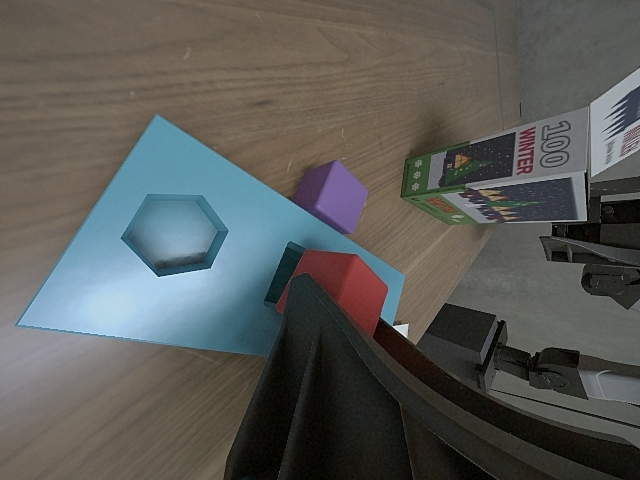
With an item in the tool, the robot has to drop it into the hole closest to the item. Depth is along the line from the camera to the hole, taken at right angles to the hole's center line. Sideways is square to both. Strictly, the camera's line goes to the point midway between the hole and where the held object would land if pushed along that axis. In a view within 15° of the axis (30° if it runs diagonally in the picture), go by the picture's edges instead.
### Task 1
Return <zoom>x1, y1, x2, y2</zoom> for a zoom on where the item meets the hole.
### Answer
<zoom>220, 180, 400, 360</zoom>
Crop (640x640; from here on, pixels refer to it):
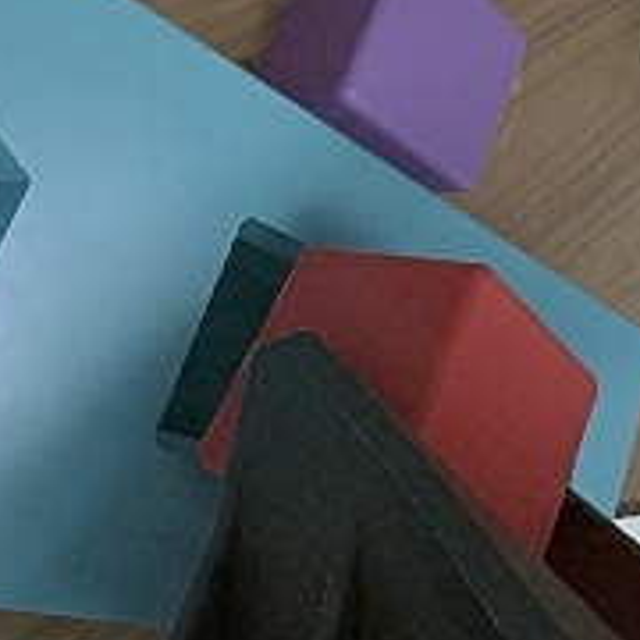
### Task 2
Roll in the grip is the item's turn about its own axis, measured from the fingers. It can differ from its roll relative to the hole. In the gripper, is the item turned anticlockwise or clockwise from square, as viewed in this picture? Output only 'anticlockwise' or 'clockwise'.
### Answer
clockwise
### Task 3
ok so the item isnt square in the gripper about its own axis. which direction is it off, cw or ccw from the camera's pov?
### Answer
cw
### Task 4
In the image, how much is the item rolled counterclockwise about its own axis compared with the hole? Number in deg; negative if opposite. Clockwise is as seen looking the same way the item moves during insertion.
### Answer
-9.4
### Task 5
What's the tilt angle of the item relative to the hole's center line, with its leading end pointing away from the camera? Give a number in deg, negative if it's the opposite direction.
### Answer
-5.6
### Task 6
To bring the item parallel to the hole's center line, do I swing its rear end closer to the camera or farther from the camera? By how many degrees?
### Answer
closer, 5.6 degrees
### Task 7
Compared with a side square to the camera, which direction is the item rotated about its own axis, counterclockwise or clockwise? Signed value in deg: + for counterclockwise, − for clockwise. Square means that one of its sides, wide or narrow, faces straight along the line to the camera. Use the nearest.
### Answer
-11.5
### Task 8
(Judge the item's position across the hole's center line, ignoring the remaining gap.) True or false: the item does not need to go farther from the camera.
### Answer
True
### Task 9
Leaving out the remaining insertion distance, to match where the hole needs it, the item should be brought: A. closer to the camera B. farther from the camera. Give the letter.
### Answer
A
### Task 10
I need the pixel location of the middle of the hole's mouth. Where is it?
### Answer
(292, 362)
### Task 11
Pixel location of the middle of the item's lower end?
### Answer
(323, 392)
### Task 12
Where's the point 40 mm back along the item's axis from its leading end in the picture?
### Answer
(502, 449)
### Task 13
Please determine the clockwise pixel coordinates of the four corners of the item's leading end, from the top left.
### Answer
(303, 240), (425, 343), (341, 533), (188, 456)
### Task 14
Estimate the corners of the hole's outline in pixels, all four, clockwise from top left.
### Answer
(245, 212), (405, 295), (335, 497), (149, 446)
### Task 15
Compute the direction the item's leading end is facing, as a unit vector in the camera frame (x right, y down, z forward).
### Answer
[-0.69, -0.04, 0.72]
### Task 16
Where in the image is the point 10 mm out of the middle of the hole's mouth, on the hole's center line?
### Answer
(323, 372)
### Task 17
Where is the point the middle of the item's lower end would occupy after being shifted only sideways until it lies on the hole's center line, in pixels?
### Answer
(306, 366)
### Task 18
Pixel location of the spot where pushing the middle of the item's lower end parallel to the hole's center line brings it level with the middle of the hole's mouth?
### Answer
(309, 387)
